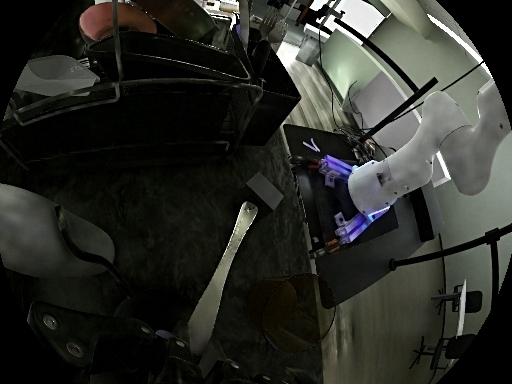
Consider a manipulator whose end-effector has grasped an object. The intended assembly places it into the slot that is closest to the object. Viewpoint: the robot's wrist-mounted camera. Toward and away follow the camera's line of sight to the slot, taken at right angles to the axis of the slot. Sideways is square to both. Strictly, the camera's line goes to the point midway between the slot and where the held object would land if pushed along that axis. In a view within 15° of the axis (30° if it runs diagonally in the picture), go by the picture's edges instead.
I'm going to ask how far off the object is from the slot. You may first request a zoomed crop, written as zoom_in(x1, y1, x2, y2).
zoom_in(220, 170, 320, 270)
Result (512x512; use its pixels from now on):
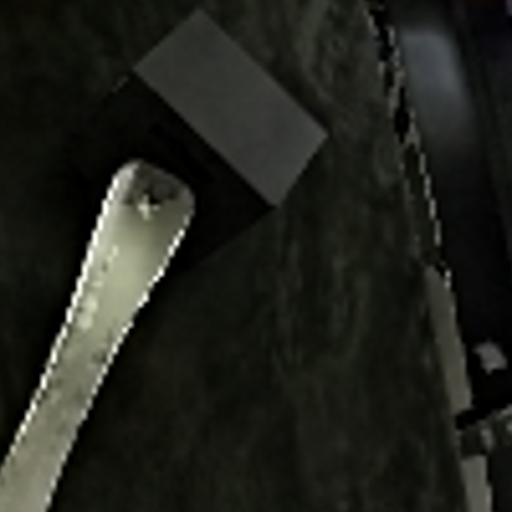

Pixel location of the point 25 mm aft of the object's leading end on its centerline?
(137, 232)

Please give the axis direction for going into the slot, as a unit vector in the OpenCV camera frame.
[0.47, -0.51, 0.72]

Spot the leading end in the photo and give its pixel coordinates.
(162, 173)

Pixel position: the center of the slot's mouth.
(181, 155)

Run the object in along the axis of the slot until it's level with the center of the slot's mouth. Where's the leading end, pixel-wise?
(185, 147)

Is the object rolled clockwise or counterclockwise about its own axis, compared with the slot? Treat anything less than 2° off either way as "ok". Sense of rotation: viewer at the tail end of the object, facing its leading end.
Counterclockwise

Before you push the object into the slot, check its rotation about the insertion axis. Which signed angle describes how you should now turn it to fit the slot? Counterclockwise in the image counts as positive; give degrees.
-11°

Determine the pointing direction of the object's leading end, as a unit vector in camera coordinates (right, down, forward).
[0.22, -0.50, 0.84]

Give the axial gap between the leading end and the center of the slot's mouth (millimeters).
13

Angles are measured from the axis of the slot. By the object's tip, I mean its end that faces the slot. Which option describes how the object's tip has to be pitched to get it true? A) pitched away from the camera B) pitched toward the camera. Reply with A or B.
B

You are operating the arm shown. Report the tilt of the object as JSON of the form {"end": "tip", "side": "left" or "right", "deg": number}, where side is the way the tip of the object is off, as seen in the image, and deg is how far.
{"end": "tip", "side": "left", "deg": 11}

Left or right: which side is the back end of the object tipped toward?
Right
